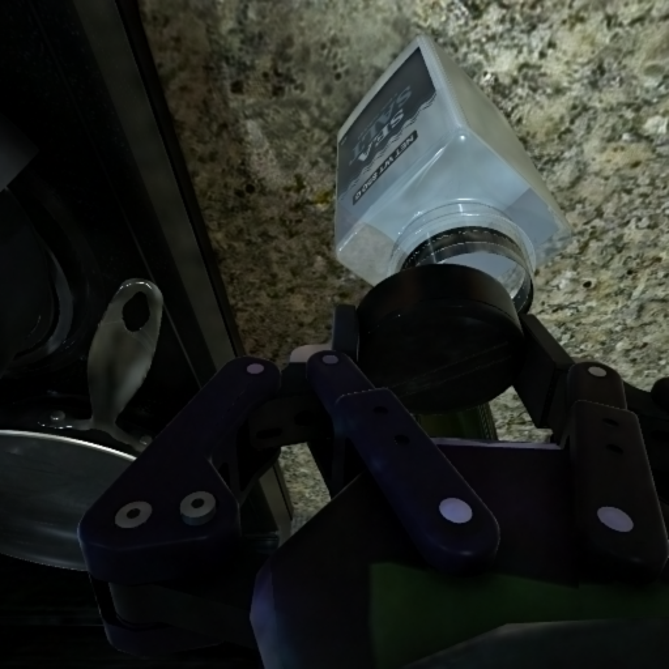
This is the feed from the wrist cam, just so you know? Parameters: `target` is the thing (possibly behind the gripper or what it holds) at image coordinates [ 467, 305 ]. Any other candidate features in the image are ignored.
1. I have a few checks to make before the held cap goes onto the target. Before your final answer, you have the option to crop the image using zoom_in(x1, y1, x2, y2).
zoom_in(200, 120, 610, 530)
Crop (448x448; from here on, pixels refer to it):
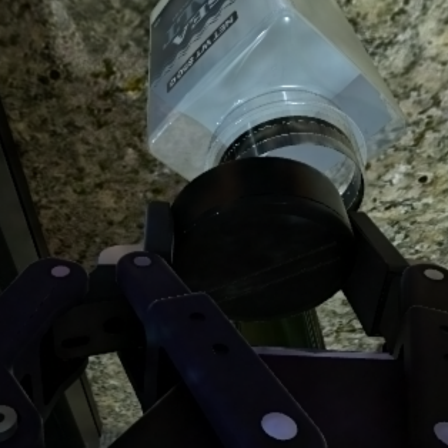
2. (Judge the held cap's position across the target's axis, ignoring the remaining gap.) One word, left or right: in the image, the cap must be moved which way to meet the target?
right
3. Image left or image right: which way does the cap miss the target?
Image left
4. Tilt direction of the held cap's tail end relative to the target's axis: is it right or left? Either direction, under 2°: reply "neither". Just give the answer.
neither
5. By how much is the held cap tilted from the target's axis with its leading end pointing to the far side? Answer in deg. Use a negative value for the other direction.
-1.0
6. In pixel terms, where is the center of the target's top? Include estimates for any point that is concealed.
[291, 201]
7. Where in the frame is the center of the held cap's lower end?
[253, 223]
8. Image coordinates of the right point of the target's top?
[369, 184]
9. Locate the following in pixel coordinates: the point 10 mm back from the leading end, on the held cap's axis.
[256, 247]
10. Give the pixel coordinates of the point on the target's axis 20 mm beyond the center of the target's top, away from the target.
[303, 245]
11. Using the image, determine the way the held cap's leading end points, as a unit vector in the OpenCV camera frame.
[0.03, -0.72, 0.69]
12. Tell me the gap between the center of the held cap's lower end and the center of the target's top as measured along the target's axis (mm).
10 mm
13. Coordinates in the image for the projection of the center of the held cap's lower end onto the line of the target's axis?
[297, 222]
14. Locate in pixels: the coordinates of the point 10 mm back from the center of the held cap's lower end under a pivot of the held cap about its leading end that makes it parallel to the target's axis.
[257, 246]
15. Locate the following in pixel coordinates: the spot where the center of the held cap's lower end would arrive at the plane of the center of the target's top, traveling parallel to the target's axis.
[249, 203]
